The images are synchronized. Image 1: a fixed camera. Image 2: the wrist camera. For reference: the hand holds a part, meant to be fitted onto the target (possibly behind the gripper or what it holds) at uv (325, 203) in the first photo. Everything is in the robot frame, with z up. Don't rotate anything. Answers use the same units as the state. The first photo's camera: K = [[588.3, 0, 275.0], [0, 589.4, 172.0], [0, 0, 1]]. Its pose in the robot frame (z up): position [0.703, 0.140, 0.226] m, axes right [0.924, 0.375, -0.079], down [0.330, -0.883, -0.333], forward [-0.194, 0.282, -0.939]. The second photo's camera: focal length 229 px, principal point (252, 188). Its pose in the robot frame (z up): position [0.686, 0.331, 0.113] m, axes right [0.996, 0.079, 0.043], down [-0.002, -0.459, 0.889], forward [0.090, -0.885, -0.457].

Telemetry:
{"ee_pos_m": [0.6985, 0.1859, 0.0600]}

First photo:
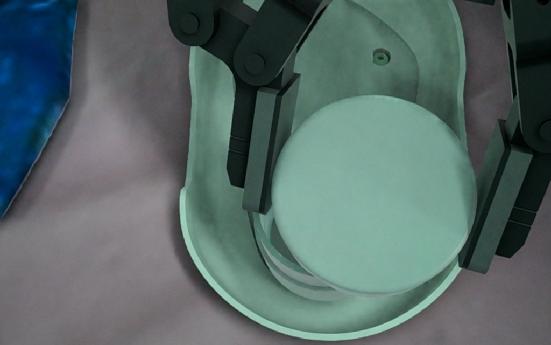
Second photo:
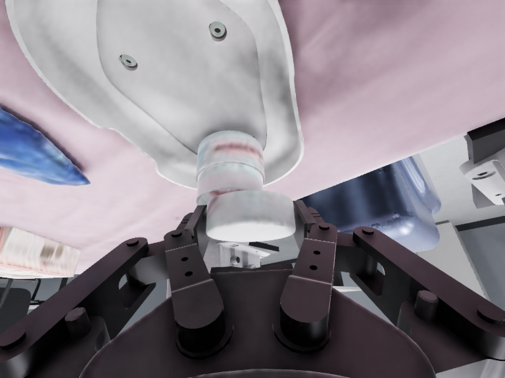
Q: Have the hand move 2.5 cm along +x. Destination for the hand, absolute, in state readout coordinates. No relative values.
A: [0.7235, 0.1859, 0.0600]
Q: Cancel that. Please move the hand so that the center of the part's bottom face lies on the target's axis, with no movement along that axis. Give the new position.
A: [0.6857, 0.1820, 0.0600]
